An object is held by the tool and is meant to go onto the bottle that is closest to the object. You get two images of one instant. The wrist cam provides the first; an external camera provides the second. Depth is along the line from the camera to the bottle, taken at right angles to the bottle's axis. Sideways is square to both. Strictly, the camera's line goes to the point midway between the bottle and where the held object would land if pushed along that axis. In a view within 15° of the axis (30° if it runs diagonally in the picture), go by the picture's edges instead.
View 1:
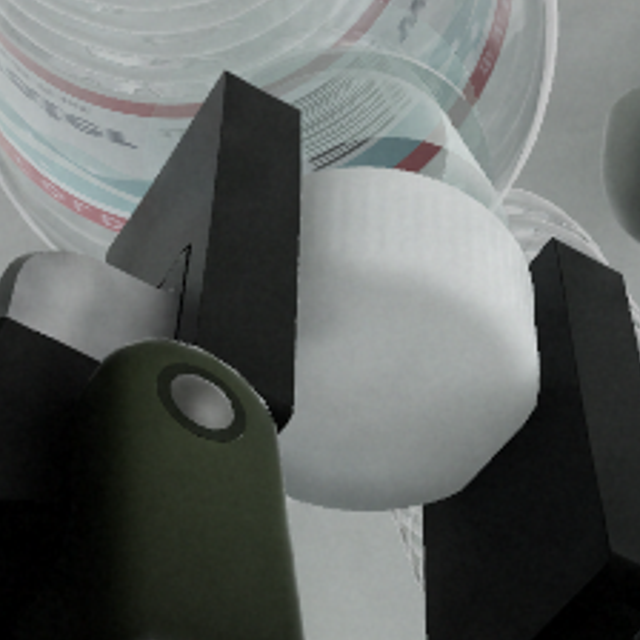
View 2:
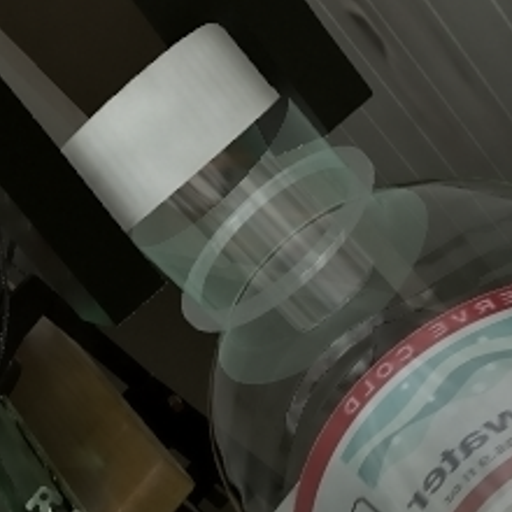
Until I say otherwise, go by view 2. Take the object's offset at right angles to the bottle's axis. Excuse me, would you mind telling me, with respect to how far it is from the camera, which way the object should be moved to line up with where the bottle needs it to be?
Nearer the camera
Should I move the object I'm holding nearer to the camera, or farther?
I should move it nearer.
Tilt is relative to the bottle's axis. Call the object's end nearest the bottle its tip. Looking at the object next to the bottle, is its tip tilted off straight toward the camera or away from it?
Its tip is tilted off toward the camera.
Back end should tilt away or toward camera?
toward
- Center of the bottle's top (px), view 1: [338, 201]
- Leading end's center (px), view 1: [363, 303]
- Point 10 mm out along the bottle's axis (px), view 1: [365, 260]
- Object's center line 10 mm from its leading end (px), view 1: [363, 386]
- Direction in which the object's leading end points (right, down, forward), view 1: [0.05, -0.58, 0.81]
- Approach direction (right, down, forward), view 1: [-0.19, -0.47, 0.86]
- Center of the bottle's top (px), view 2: [267, 232]
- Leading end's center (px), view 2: [187, 176]
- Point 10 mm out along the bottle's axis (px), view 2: [212, 174]
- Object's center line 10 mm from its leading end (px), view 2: [131, 109]
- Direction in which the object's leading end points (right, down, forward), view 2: [0.65, 0.74, 0.16]
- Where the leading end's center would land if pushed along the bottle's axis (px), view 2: [248, 239]
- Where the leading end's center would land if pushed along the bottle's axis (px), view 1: [333, 235]
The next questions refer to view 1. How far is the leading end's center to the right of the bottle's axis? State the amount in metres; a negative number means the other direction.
-0.0016
